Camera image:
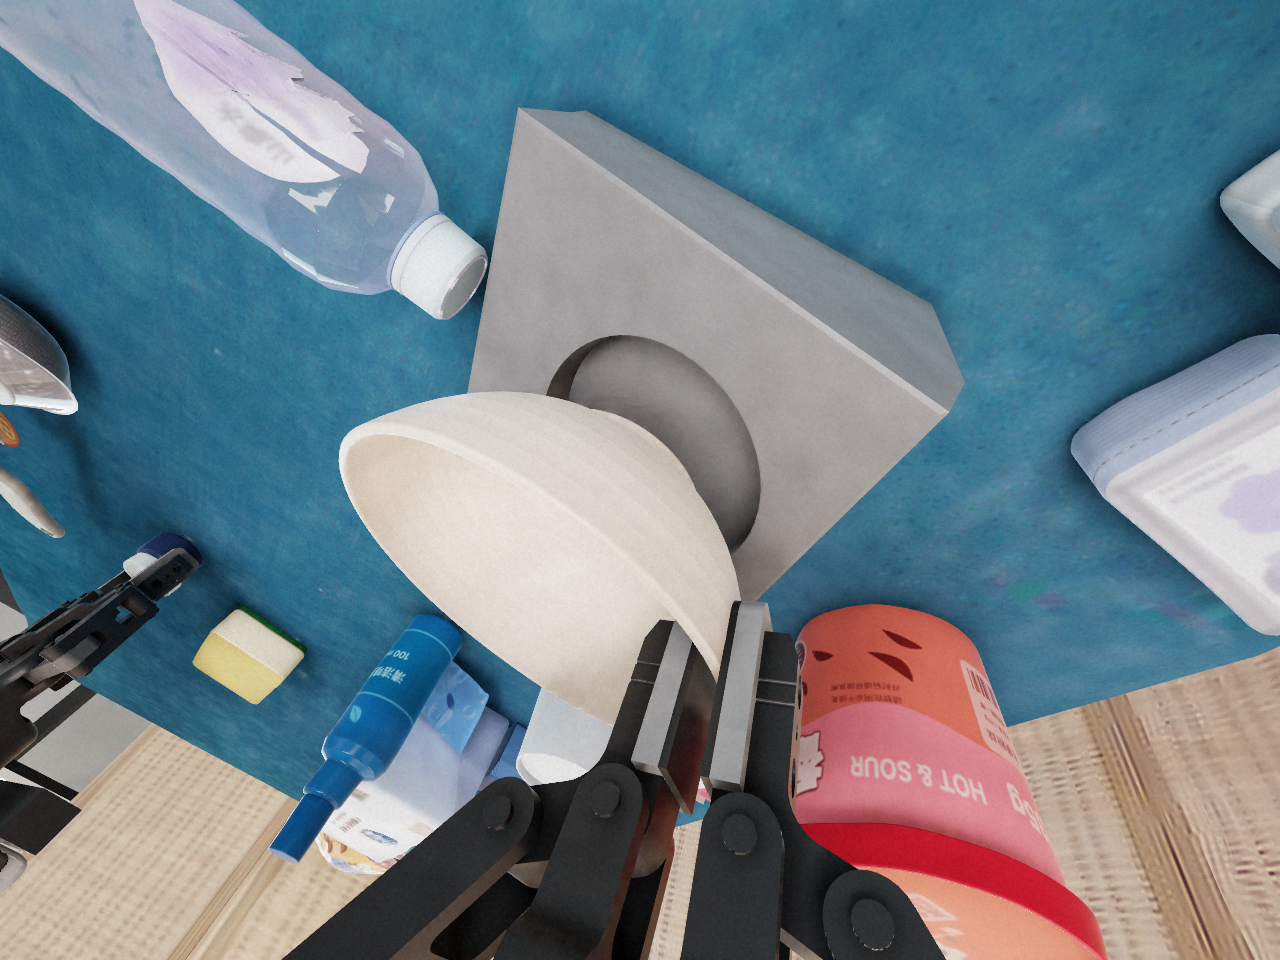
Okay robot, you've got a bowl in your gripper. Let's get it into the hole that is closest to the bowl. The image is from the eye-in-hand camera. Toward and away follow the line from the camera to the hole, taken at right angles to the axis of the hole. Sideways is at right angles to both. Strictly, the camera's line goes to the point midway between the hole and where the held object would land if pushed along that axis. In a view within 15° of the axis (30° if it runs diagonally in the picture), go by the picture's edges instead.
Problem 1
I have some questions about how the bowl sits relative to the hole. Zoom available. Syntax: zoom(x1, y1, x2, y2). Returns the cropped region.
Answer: zoom(430, 220, 850, 640)
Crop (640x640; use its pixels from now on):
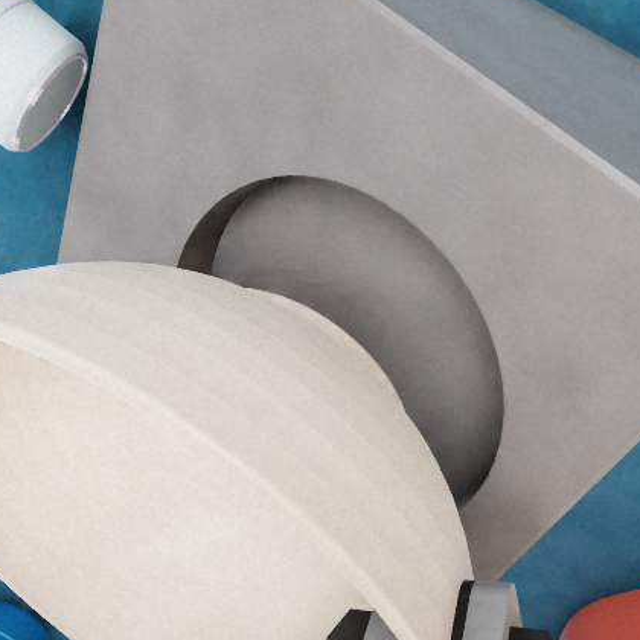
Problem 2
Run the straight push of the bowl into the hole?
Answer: Not yet. Tilt the bowl's rear end 14° up in the image and 8° closer to the camera, pivoting on its leading end. Then guide it straight in.
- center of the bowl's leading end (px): (288, 394)
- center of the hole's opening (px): (316, 369)
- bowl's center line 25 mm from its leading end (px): (220, 478)
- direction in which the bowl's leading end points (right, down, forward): [0.50, -0.65, 0.58]
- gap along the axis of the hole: 10.5 mm
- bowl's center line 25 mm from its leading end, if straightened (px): (208, 450)
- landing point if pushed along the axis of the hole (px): (317, 374)
